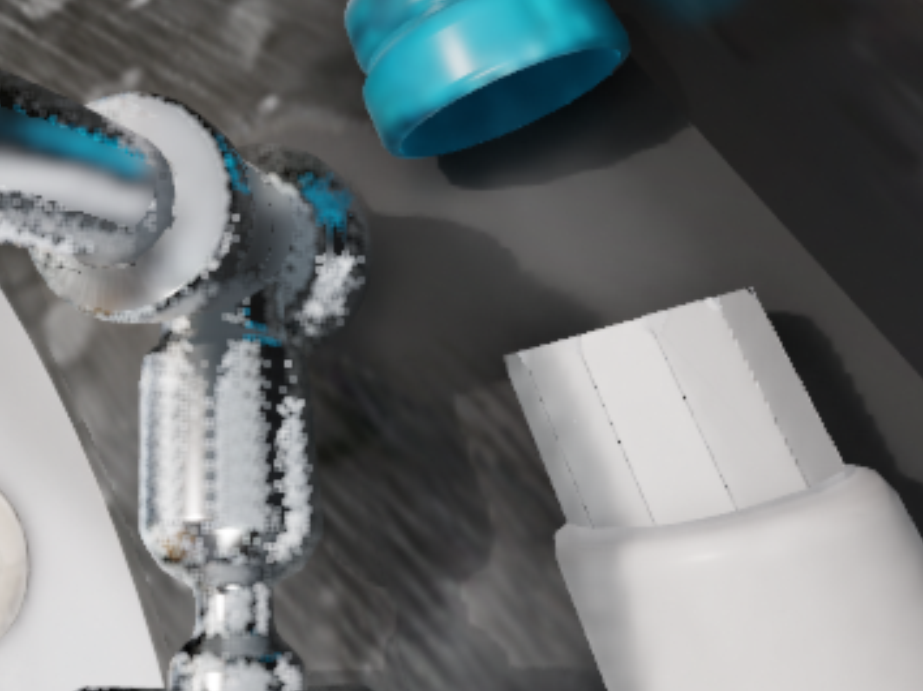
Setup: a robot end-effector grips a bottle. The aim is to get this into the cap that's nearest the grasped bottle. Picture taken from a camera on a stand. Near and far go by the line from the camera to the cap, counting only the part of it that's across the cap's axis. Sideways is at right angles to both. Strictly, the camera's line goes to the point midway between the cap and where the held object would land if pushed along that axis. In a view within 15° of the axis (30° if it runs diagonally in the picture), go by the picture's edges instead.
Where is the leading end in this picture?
[621, 322]
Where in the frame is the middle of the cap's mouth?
[506, 106]
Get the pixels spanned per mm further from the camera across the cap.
1.5
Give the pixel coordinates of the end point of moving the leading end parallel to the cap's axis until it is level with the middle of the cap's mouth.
[508, 106]
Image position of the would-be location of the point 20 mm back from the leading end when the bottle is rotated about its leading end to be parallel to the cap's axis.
[699, 470]
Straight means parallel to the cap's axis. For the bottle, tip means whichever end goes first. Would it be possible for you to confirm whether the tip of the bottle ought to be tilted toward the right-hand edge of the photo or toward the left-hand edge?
It ought to be tilted toward the left-hand edge.
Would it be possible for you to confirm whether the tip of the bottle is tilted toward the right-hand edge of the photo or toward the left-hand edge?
It is tilted toward the right-hand edge.
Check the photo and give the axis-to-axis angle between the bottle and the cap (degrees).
3.3
